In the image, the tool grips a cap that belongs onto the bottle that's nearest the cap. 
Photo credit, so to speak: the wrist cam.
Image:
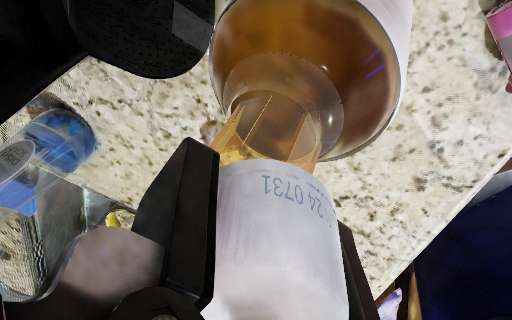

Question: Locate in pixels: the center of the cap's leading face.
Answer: [262, 216]

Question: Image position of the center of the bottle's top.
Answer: [247, 190]

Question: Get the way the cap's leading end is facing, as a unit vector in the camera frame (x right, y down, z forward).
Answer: [0.07, -0.60, 0.80]

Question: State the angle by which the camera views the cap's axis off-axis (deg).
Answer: 45.3

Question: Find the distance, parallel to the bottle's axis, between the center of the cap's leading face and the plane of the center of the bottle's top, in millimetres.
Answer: 6.4 mm

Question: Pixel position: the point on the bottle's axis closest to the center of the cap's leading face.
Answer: [237, 209]

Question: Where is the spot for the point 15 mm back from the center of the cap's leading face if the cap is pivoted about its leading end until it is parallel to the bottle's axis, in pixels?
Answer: [237, 272]

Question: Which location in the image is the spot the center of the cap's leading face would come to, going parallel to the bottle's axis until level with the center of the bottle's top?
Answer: [270, 196]

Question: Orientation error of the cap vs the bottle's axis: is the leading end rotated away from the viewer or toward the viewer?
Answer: away

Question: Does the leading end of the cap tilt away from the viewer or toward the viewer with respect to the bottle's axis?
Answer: away

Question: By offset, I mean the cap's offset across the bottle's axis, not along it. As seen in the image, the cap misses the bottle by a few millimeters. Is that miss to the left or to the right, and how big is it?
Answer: To the right, 5.4 mm

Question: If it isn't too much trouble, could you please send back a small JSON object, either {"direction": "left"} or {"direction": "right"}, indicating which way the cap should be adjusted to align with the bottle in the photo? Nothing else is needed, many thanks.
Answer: {"direction": "left"}

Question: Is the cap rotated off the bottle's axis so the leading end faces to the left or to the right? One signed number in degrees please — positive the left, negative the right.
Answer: 13.3
